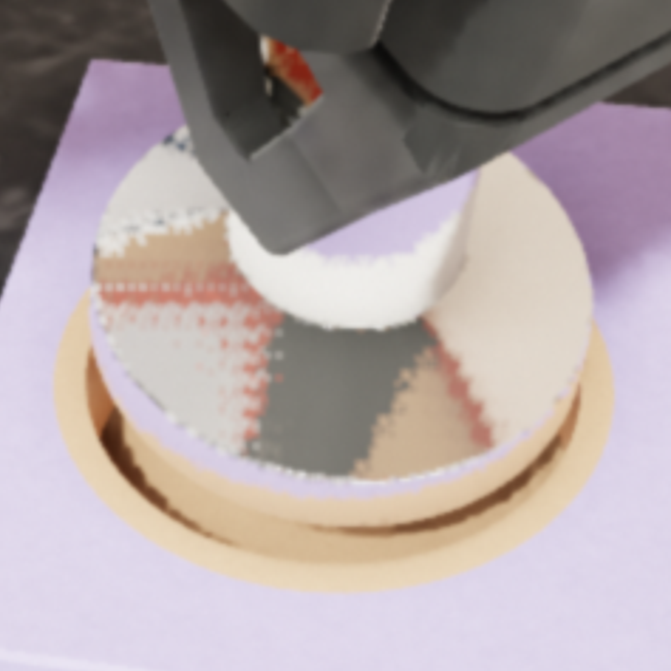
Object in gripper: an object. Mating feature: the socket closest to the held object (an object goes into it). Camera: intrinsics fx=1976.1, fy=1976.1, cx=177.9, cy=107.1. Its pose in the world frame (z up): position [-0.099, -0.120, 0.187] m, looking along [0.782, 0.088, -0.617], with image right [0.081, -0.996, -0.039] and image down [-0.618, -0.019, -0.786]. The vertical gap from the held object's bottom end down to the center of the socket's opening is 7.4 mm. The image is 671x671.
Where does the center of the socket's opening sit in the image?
[330, 368]
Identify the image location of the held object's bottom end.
[335, 313]
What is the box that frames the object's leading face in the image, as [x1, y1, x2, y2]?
[90, 133, 582, 527]
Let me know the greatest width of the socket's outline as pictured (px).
495 px
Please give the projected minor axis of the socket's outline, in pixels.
355 px
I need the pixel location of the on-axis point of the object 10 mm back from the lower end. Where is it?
[343, 258]
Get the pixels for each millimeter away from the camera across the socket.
6.2
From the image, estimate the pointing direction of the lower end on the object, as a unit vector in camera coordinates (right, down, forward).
[-0.03, 0.69, 0.73]
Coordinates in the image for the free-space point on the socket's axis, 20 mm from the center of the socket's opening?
[332, 240]
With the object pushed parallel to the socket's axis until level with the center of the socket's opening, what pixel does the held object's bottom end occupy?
[335, 359]
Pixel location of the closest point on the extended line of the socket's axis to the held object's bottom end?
[331, 322]
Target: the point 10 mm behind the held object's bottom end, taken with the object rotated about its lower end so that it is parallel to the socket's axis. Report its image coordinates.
[336, 249]
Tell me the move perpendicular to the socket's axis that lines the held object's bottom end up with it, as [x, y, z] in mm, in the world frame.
[-1.5, 0.5, 0.0]
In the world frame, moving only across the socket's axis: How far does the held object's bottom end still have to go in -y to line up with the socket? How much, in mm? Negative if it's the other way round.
-0.5
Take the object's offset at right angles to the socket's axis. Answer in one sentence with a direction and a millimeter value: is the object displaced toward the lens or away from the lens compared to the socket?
It is displaced 1.5 mm away from the lens.
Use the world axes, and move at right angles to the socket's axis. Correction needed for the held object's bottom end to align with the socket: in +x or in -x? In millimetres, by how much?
-x, 1.5 mm
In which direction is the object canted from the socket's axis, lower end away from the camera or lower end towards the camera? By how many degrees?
away, 8°
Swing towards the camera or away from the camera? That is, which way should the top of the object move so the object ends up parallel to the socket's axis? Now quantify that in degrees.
away, 8°
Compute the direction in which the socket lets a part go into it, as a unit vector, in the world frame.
[0.00, 0.00, -1.00]
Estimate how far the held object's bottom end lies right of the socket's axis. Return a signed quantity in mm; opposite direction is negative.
0.5
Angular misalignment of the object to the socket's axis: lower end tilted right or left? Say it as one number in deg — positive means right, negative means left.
-4
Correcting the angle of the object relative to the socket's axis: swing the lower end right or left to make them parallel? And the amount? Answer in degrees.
right, 4°
